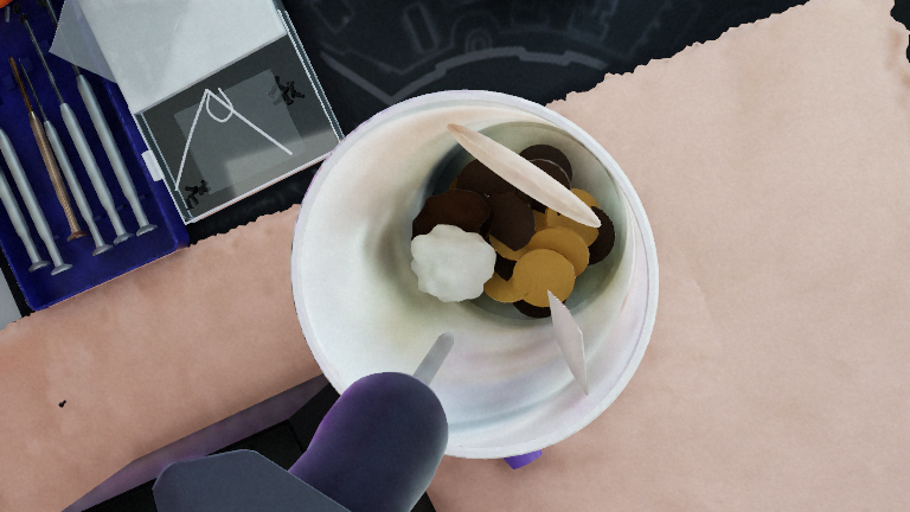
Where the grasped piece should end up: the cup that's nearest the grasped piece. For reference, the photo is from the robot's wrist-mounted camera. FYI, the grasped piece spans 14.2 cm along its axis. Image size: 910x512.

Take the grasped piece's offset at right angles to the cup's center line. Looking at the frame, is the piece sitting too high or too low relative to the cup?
Too low

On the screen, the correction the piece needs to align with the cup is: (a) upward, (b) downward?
(a) upward

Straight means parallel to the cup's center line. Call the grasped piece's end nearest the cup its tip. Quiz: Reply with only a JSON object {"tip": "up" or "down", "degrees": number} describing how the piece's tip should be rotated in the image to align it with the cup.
{"tip": "down", "degrees": 2}

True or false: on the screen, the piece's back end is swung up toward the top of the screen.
False

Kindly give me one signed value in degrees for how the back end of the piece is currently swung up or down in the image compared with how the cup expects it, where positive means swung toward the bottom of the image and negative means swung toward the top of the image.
+2°

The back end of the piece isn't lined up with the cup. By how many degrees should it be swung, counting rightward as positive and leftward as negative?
-2°

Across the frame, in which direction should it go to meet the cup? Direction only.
right

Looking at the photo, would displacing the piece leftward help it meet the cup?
No
